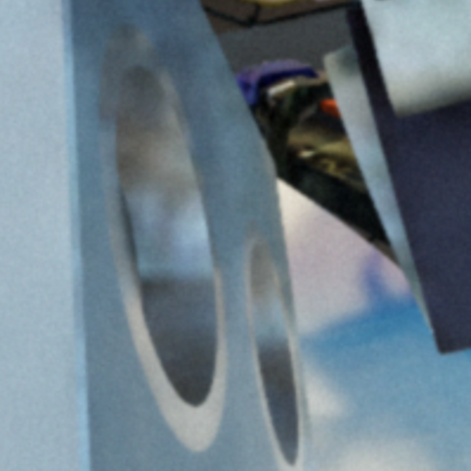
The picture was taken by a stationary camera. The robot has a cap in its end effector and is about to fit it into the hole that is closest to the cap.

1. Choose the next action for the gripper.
Tilt the cap's rear end 11 degrees toward the bottom of the picture and 2 degrees to the far side, pivoting on its leading end. Move the cap 10.9 mm to the near side. Then slide it straight in.
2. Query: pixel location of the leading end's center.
(380, 195)
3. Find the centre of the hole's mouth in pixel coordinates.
(173, 233)
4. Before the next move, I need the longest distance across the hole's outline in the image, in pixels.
346
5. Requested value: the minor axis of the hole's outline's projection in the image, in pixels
82
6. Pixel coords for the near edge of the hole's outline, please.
(125, 242)
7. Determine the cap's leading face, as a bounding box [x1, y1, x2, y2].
[323, 56, 436, 337]
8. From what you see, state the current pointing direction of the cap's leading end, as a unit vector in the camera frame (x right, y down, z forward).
[-0.91, 0.37, 0.19]
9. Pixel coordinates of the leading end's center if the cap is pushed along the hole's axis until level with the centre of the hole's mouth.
(192, 229)
